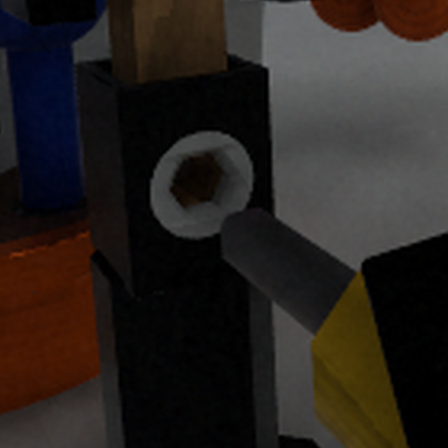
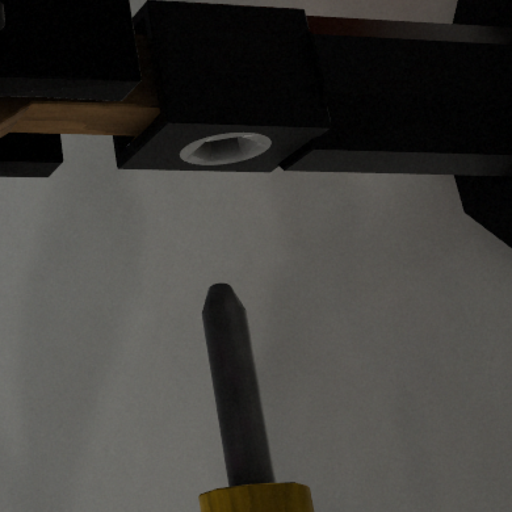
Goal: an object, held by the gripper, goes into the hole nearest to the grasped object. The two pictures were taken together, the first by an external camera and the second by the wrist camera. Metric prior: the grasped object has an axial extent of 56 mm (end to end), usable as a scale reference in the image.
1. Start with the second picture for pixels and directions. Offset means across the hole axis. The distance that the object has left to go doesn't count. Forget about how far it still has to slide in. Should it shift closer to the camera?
Yes

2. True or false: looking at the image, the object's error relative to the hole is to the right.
False

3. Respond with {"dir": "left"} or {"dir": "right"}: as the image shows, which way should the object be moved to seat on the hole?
{"dir": "right"}
